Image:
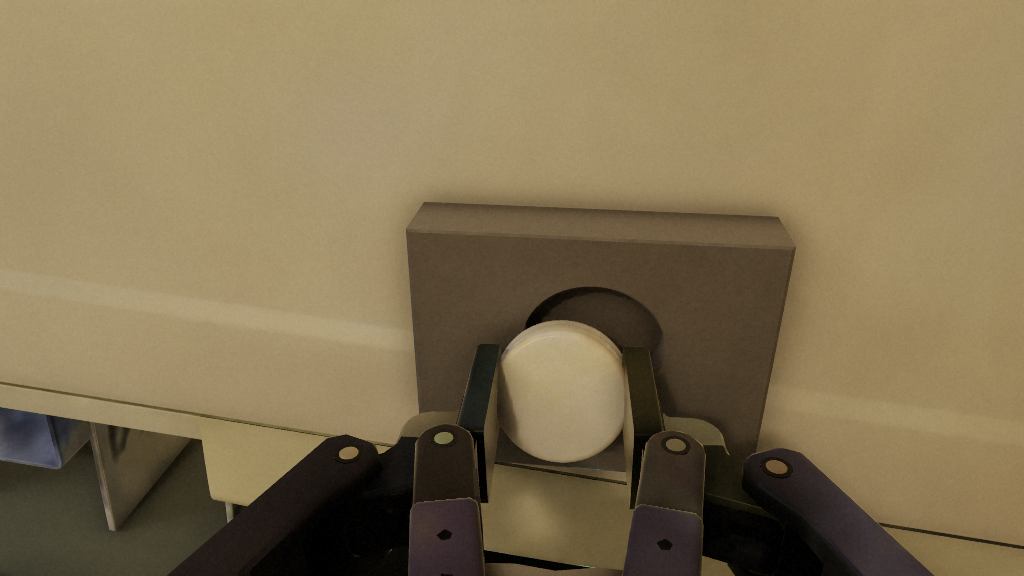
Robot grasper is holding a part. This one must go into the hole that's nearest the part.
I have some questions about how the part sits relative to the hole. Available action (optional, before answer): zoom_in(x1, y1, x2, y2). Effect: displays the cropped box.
zoom_in(380, 230, 680, 530)
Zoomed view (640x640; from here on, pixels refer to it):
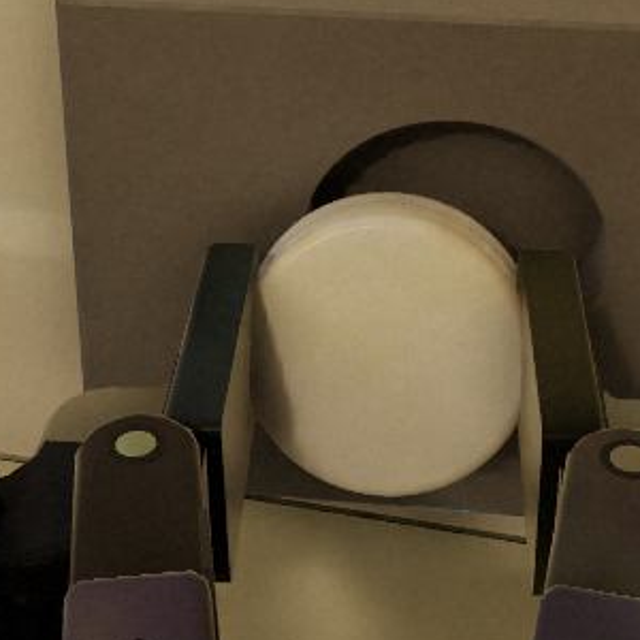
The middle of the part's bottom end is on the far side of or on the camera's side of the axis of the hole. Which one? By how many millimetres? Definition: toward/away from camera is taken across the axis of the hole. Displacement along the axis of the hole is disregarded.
7.6 mm to the far side
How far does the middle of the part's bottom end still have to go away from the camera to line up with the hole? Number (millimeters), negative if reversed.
-7.6
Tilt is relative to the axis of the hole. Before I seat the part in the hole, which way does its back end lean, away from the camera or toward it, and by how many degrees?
Toward the camera, by 26 degrees.
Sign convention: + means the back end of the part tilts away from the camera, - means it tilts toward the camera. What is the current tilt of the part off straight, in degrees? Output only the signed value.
-26
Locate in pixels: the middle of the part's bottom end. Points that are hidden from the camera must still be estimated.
(390,330)
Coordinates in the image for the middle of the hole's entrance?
(453,251)
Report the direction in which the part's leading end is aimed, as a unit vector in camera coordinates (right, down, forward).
[0.09, -0.02, 1.00]
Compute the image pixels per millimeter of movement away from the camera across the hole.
6.4
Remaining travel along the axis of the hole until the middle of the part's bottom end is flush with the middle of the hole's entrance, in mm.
8.3 mm
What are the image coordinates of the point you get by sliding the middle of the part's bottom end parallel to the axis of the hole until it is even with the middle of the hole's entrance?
(393,295)
